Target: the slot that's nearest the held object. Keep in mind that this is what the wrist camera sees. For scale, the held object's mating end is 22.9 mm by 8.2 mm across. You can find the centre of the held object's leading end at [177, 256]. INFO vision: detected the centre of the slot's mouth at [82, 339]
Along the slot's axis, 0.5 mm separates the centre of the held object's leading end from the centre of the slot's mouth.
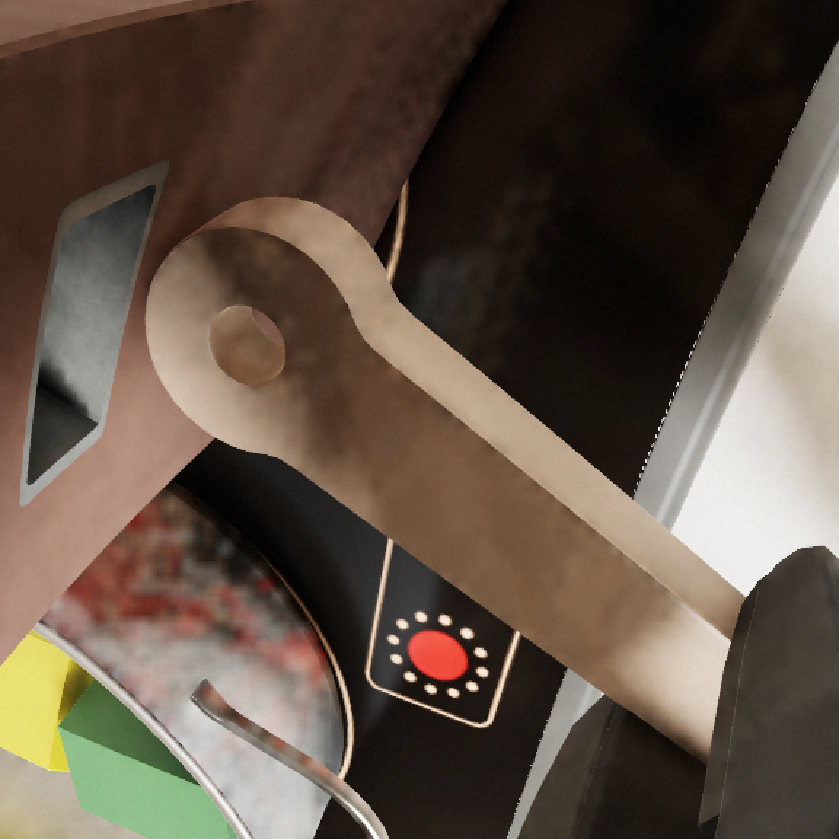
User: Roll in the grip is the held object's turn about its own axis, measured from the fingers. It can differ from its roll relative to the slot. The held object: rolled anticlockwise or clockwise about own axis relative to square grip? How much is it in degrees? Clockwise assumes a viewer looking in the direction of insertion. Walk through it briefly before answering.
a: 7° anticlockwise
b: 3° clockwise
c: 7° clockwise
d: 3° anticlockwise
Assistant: Across its leading end, its midline runs from [155, 300] to [202, 209]
Square in the fingers, that would run from [153, 301] to [204, 208]
So it's rolled about 3° anticlockwise
Answer: d
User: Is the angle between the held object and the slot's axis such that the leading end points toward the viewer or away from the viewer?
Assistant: Toward
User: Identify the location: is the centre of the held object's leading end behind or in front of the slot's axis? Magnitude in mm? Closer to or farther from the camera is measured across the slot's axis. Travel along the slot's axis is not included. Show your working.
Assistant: Leading end at [177, 256], slot at [82, 339]
Gap along the axis ≈ 0.5 mm
Pushed straight in, it lands at [173, 254]
Its miss has a component of 33.3 px away from the viewer
Scale that way ≈ 4.67 px/mm
Offset = 33.3 / 4.67 = 7.1 mm
Answer: Behind, 7.1 mm
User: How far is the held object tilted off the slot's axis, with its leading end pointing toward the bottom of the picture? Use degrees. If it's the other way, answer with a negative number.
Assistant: -6
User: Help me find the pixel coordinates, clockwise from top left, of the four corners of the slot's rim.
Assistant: [64, 227], [158, 181], [100, 424], [26, 489]
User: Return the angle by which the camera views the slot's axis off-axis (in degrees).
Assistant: 63°
